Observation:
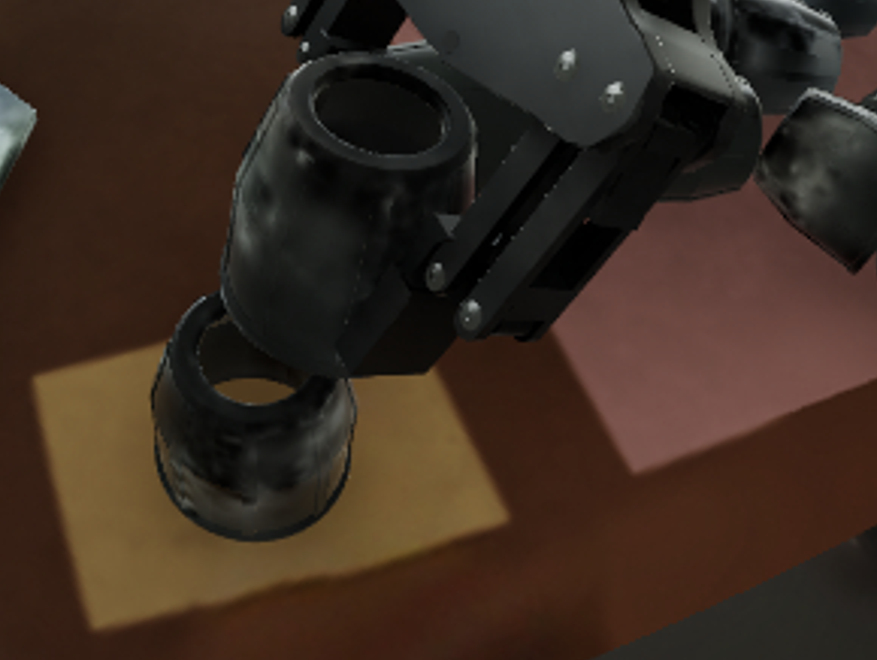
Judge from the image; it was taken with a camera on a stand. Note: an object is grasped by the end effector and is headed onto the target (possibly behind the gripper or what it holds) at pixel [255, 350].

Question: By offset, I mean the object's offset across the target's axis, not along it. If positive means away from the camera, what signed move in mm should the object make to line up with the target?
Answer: -13.2 mm
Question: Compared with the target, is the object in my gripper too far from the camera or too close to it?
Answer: It's too far from the camera.
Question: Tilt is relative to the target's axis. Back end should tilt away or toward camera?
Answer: toward
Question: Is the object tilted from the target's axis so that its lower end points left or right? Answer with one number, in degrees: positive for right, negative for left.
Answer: -4
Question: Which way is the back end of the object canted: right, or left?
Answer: It's canted right.
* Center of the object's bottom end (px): (334, 285)
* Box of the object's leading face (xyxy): [218, 205, 446, 380]
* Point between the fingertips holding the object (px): (335, 245)
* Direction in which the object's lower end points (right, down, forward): [-0.29, 0.71, 0.64]
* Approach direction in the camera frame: [-0.22, 0.64, 0.74]
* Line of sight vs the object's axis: 43°
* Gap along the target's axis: 6.3 mm
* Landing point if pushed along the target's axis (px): (331, 303)
